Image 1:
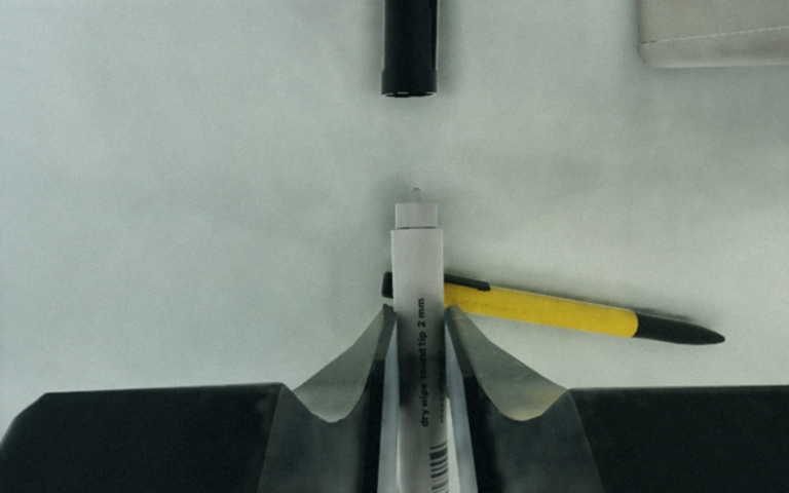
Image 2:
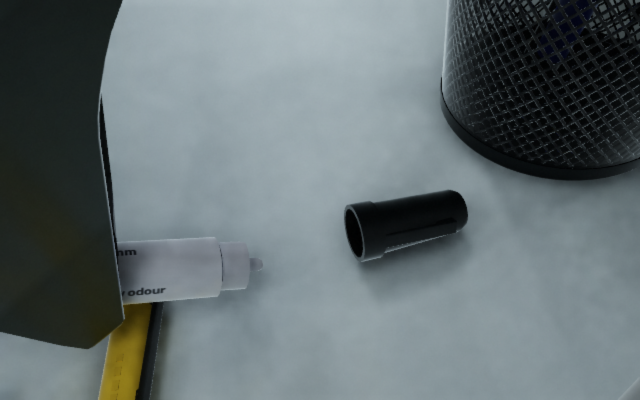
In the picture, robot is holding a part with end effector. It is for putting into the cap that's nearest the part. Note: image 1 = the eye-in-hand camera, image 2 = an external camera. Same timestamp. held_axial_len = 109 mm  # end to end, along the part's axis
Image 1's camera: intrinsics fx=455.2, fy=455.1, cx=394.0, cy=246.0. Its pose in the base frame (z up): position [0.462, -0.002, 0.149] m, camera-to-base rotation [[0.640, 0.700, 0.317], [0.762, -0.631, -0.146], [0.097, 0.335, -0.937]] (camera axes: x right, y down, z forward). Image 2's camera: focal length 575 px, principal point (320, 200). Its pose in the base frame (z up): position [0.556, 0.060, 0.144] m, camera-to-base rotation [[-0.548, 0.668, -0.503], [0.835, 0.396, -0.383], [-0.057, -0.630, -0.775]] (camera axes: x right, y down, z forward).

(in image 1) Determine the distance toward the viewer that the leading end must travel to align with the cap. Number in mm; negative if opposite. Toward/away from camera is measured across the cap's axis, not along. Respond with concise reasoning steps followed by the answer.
Image 1: leading end at (416, 187), cap at (409, 95)
Image 2: leading end at (262, 264), cap at (353, 233)
Let g be the gap along the axis, d the offset away from image 1's camera, and s the offset to the right in image 1
s ≈ 1.5 mm
In image 1 it looks 27.0 mm out along the axis: 1.0 g + 0.08 d = 27.0
In image 2 it looks 2.6 mm across the axis (down is positive): 0.68 d + 0.73 s = 2.6
Solving: g = 26.8 mm, d = 2.2 mm
Answer: 2.2
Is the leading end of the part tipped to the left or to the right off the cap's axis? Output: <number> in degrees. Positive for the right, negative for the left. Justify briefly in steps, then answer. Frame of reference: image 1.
Leading end at (416, 187)
50 mm back along its center line: (421, 350)
If it were straight, that would be at (418, 337)
The difference has a component of 2.0 px to the right
At about 3.13 px/mm, that's 2.0 / 3.13 = 0.6 mm
Its rear end leans asin(0.6 / 50) = 1° that way, so its leading end points to the left
Answer: -1
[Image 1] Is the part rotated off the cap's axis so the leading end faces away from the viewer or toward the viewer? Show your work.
If it were straight, the part would be seen about 96° from end-on
It's seen about 82° from end-on
Its rear end leans 96 - 82 = 14° toward the viewer, so its leading end points away from the viewer
Answer: away
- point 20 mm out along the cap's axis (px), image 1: (410, 165)
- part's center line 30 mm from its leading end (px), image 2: (148, 272)
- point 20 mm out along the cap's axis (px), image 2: (285, 249)
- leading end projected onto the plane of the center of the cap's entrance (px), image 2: (355, 242)
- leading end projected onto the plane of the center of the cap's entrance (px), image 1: (414, 95)
